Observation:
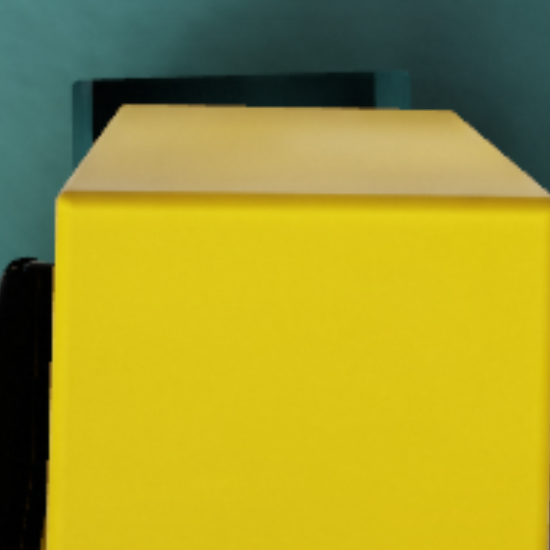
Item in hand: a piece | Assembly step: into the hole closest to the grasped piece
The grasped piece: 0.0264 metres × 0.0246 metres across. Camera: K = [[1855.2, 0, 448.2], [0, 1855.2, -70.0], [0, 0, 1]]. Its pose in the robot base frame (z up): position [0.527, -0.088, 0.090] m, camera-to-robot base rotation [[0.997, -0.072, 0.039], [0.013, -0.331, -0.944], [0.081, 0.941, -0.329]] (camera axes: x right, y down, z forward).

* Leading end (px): (284, 262)
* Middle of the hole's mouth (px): (245, 232)
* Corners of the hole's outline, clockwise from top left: (71, 80), (409, 70), (415, 381), (76, 399)
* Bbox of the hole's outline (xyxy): [71, 70, 415, 399]
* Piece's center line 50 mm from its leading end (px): (305, 430)
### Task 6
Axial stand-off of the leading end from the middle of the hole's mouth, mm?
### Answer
Unclear from nearly end-on: roughly 0 to 14 mm. A look from the side would help.
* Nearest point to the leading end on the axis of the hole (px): (248, 245)
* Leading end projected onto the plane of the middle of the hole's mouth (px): (280, 248)
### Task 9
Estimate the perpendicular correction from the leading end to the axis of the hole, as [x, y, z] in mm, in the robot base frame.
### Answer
[-2.8, 0.8, -1.4]
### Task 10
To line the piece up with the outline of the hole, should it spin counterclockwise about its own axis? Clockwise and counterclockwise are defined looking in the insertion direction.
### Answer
Yes
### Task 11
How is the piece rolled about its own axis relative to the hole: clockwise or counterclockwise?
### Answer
Clockwise
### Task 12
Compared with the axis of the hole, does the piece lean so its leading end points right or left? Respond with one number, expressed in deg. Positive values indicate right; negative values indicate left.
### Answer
2
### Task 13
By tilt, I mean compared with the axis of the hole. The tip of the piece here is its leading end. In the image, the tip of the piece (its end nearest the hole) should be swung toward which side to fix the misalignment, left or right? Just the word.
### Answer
left
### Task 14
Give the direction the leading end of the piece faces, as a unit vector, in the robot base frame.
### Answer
[-0.07, -0.94, -0.33]
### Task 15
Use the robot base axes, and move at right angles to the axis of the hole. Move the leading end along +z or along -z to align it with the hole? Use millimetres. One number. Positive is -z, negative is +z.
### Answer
1
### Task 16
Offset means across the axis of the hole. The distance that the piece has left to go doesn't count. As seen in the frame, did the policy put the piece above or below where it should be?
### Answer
Below
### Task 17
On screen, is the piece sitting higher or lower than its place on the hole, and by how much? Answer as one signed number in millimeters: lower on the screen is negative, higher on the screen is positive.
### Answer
-1 mm
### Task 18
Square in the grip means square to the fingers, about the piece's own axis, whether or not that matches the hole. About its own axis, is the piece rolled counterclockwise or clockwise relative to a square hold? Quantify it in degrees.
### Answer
Clockwise, 1°
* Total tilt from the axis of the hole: 2°
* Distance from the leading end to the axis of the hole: 3 mm
